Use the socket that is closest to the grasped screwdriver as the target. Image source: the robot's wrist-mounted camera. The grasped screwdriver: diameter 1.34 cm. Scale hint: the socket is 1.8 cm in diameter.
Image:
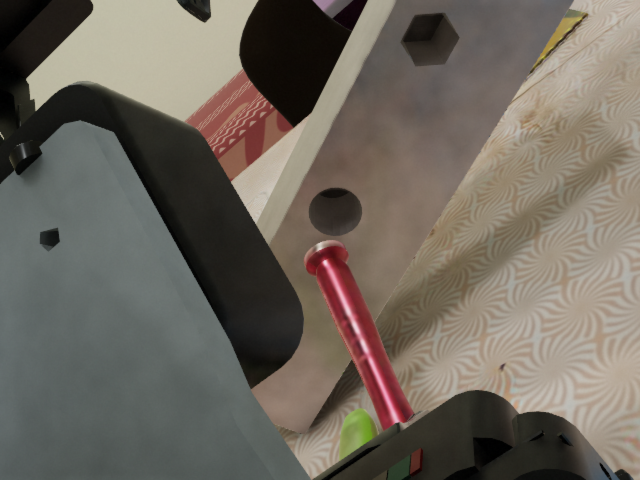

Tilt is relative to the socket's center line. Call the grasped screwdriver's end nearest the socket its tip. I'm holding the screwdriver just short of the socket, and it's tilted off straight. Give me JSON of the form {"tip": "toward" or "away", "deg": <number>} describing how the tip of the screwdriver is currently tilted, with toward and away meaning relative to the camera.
{"tip": "toward", "deg": 20}
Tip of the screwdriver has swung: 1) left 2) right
1
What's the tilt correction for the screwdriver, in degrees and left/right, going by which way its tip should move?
16° right
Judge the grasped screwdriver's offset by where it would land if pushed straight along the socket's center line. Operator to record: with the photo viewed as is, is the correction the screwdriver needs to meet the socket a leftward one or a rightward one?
Rightward
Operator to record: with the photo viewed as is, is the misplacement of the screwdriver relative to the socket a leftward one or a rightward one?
Leftward
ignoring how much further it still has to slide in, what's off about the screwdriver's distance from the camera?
it's too close
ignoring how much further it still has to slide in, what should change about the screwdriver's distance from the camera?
make it farther
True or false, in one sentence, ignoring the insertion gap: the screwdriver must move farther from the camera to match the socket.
True, it must move farther from the camera.
